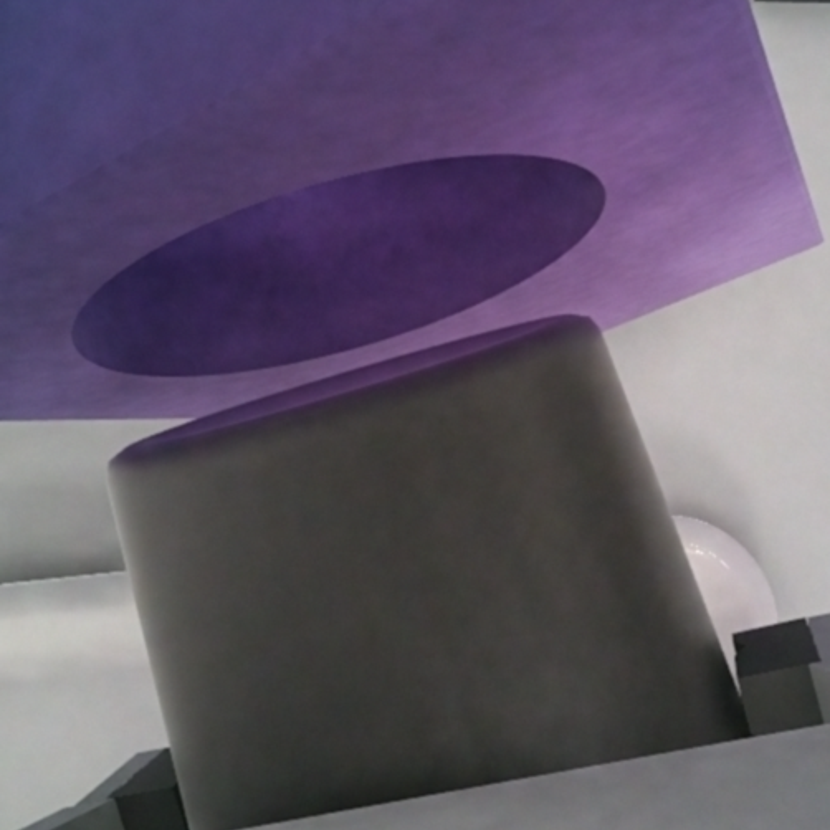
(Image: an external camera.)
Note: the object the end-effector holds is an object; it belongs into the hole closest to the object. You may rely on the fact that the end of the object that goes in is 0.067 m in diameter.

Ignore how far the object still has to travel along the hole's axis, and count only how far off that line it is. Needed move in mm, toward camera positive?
-10 mm

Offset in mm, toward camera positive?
10 mm

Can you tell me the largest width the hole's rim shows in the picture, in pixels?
552

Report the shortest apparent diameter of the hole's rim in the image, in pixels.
168

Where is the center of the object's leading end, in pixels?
[356, 376]

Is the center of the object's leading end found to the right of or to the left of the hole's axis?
left

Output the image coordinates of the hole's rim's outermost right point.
[601, 213]

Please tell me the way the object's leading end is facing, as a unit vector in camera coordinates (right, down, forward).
[-0.28, -0.95, -0.12]

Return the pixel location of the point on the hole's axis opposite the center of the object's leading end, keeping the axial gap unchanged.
[387, 383]

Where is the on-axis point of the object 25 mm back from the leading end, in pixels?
[415, 564]

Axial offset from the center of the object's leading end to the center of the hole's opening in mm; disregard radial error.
14 mm

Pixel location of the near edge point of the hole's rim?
[328, 180]

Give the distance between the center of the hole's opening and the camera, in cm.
13.3 cm

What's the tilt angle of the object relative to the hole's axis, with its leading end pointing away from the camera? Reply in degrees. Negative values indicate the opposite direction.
-14

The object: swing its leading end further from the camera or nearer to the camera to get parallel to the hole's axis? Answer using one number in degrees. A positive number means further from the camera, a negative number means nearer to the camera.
14

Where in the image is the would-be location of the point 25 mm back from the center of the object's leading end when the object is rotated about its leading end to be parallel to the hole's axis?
[417, 570]

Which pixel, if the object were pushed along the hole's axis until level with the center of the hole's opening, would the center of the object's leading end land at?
[322, 269]

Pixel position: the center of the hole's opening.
[356, 284]
